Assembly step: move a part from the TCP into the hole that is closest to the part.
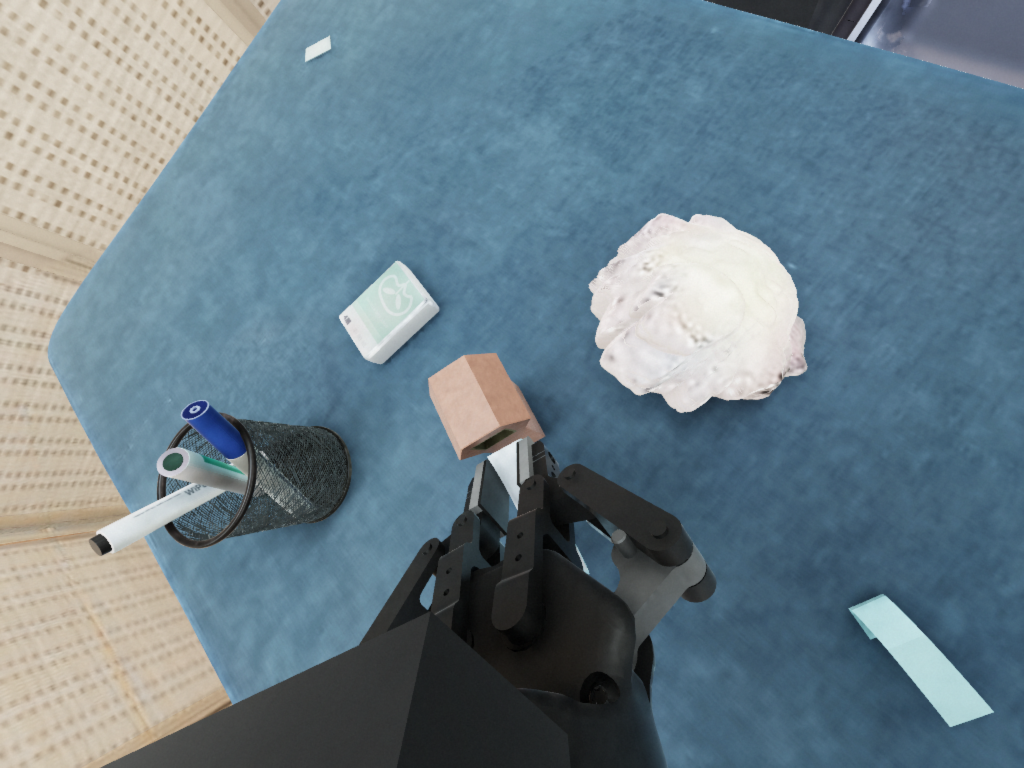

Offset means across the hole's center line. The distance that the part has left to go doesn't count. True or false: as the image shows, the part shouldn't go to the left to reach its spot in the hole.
False
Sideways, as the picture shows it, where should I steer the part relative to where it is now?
Further left
